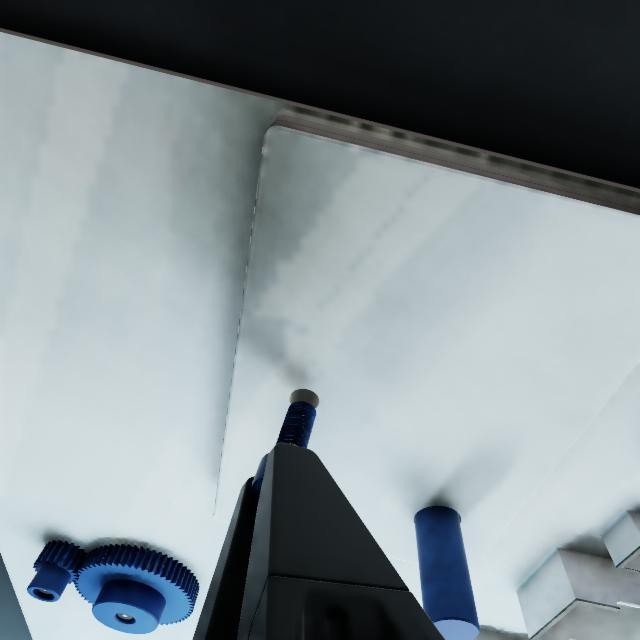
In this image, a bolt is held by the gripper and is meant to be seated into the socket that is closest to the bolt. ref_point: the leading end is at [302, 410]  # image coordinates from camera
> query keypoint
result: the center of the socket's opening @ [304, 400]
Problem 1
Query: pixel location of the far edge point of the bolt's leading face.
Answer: [300, 420]
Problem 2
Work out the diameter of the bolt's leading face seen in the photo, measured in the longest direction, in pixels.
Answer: 28
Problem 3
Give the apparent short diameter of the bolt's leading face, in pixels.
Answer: 20
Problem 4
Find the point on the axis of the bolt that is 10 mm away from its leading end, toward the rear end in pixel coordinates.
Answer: [294, 436]
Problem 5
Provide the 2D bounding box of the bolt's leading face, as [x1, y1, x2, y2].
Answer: [288, 400, 316, 421]
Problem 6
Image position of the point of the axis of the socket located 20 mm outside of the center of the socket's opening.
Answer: [295, 452]
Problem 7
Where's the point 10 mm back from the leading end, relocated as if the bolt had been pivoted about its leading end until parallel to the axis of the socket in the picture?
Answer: [297, 437]
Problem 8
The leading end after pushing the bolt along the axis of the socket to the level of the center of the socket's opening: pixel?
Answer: [305, 394]
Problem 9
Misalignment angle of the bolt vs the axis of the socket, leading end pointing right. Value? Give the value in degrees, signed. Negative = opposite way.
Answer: 6
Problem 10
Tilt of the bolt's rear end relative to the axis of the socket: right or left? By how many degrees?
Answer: 6 degrees left
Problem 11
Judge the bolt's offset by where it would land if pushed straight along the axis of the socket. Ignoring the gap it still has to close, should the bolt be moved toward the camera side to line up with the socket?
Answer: No
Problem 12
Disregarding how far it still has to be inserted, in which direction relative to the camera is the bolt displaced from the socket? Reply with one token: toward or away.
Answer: toward
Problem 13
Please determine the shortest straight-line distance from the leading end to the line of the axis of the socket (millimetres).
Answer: 2.4
